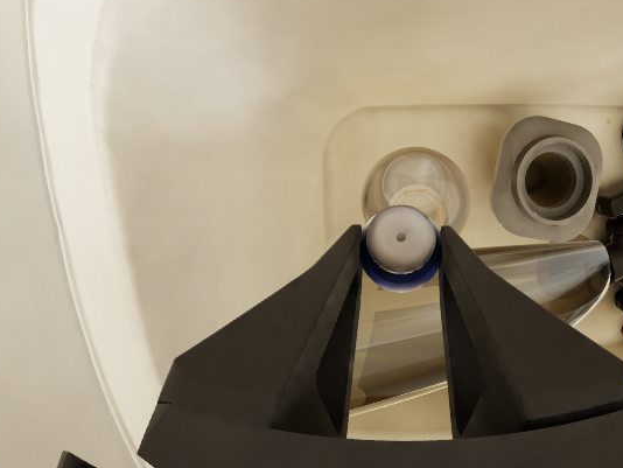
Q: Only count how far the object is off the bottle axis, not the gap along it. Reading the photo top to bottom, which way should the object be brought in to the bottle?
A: Toward the top

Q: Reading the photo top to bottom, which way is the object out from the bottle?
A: Toward the bottom

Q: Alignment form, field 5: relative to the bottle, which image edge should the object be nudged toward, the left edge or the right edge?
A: Right edge

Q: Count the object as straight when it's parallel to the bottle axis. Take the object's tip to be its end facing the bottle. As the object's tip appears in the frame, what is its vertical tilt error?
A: Tip tilted down

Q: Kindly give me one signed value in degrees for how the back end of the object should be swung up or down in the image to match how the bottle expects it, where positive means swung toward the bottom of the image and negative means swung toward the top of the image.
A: +23°

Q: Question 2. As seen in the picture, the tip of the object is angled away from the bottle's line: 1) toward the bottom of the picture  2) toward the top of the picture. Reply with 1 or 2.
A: 1

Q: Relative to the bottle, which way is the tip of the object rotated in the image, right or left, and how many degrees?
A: Left, 2 degrees

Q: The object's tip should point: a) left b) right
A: b

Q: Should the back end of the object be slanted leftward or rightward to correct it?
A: It should be slanted leftward.
